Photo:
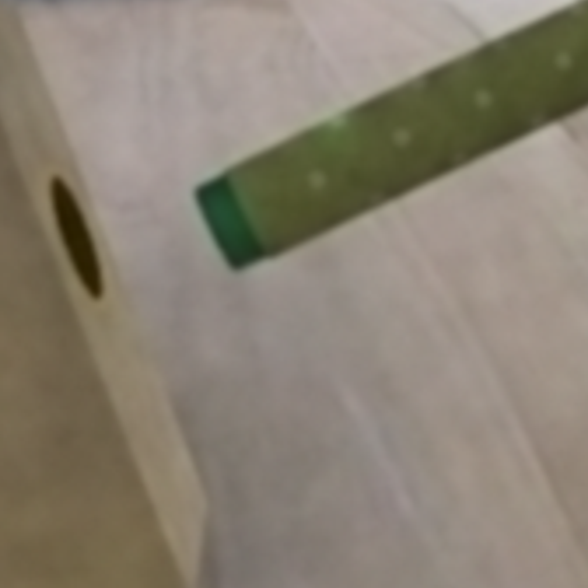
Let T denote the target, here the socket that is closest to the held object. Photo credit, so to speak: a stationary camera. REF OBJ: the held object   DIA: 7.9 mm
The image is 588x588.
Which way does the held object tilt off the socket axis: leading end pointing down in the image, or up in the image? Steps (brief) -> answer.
Leading end at (213, 231)
30 mm back along its center line: (551, 68)
If it were straight, that would be at (571, 113)
The difference has a component of 48.6 px up in the image
At about 12.74 px/mm, that's 48.6 / 12.74 = 3.8 mm
Its back end leans asin(3.8 / 30) = 7° that way, so its leading end points down in the image
=> down
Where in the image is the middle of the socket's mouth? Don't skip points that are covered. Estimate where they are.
(77, 237)
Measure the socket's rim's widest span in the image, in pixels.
133
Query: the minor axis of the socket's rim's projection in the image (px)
29
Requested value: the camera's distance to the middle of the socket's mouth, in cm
8.6 cm
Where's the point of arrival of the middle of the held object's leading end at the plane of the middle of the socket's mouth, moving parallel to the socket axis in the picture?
(87, 275)
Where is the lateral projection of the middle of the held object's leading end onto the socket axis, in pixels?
(201, 193)
